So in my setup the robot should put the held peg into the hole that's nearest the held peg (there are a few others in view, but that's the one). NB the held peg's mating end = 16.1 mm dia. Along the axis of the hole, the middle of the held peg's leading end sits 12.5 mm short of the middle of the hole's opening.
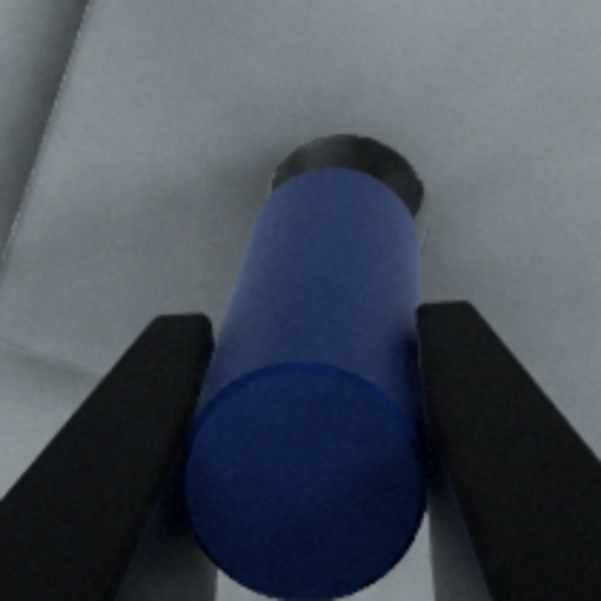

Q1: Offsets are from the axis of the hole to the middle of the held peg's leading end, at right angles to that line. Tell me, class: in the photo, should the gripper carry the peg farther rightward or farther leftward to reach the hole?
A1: It should carry it farther rightward.
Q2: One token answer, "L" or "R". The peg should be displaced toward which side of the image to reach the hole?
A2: R
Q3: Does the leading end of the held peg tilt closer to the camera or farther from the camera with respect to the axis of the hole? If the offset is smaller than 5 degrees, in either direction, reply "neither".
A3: neither
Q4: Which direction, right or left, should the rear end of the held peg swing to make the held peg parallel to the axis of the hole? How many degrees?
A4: 0 degrees
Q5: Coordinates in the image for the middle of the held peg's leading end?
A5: [334, 248]
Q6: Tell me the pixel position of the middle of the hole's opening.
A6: [345, 217]
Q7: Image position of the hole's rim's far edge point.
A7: [340, 298]
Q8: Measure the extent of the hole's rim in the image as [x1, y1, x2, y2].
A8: [262, 136, 428, 296]
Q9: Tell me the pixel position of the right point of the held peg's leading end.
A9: [419, 255]
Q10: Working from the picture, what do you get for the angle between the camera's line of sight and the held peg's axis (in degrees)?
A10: 17 degrees
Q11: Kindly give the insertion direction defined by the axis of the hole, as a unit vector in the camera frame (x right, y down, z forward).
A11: [0.04, -0.09, 1.00]
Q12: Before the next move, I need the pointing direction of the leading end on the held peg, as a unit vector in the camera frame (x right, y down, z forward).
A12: [0.05, -0.09, 0.99]
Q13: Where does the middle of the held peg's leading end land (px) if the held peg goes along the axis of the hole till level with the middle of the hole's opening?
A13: [337, 212]
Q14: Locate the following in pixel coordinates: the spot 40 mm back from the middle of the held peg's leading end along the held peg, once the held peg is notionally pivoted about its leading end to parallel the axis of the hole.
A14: [321, 421]
